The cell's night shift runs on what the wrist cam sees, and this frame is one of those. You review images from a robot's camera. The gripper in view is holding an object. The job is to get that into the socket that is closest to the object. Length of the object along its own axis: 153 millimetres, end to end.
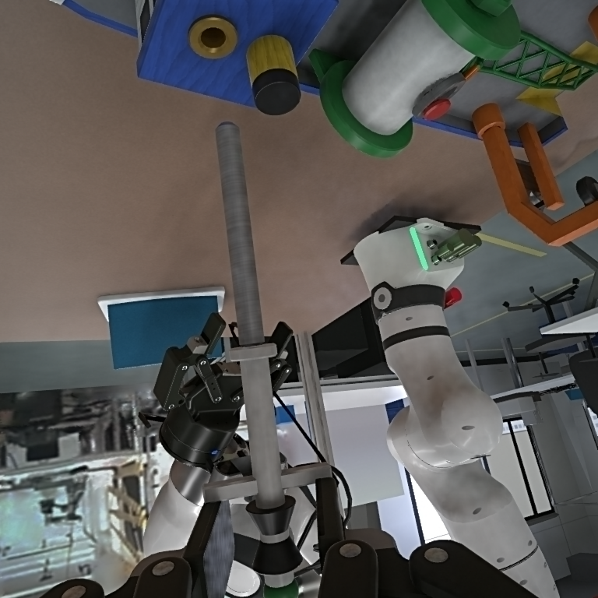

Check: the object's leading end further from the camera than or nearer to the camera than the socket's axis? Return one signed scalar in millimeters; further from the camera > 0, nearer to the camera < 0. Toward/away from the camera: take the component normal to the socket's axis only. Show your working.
Leading end at [226, 124], socket at [213, 40]
Gap along the axis ≈ 34.1 mm
Pushed straight in, it lands at [215, 43]
Its miss has a component of 3.7 px further from the camera
Scale that way ≈ 2.41 px/mm
Offset = 3.7 / 2.41 = 1.5 mm
Answer: 1.5

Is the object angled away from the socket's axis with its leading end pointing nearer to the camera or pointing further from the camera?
Nearer
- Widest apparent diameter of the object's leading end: 23 px
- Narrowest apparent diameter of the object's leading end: 10 px
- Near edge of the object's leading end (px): [225, 119]
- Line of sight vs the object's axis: 67 degrees
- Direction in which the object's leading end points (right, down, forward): [-0.12, -0.99, 0.06]
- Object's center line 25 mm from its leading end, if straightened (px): [236, 190]
